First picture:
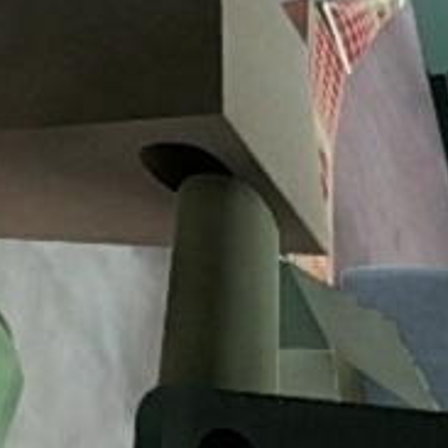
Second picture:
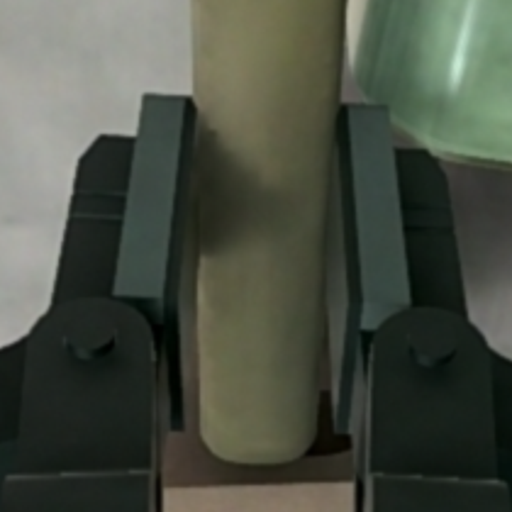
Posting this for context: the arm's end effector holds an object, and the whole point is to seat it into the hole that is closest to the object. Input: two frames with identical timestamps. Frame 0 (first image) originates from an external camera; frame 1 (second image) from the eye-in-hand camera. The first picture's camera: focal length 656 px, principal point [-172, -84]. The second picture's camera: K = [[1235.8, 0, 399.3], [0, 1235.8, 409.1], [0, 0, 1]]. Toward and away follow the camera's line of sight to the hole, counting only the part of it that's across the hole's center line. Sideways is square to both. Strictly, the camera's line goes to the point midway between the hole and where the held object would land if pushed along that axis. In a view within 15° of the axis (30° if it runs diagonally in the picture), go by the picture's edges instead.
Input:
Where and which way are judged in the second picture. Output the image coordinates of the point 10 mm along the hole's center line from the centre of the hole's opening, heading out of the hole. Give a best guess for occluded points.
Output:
[307, 379]
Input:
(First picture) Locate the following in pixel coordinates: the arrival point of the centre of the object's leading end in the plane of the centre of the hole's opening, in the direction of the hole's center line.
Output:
[227, 195]
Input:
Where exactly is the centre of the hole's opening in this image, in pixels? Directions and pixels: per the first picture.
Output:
[188, 171]
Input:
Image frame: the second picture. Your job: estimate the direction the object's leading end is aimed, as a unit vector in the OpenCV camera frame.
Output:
[-0.10, 0.69, 0.72]
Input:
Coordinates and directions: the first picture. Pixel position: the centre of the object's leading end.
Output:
[227, 203]
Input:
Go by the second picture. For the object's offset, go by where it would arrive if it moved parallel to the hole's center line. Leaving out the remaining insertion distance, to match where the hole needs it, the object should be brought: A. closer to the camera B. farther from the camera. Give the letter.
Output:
B
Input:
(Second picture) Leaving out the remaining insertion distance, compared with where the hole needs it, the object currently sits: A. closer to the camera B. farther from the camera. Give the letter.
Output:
A
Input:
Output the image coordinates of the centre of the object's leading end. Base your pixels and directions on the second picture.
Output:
[258, 434]
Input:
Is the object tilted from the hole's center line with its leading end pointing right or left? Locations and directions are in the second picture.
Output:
Left
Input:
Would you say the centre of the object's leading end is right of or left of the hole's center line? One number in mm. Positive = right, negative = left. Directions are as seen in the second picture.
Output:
-8.7
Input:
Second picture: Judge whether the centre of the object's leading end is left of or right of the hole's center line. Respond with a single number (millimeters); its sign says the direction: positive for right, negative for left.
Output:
-8.7
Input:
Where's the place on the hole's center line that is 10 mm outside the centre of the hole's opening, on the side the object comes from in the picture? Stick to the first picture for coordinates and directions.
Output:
[187, 223]
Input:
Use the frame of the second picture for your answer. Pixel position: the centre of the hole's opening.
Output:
[312, 422]
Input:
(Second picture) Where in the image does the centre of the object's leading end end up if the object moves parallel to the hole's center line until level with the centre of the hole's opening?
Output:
[259, 440]
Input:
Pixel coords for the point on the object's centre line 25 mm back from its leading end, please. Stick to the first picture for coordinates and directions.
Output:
[220, 341]
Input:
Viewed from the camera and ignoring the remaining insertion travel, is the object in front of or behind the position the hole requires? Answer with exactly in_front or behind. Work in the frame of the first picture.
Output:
behind
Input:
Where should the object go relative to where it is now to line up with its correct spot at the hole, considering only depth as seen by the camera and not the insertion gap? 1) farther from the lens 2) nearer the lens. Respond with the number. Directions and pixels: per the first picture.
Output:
2
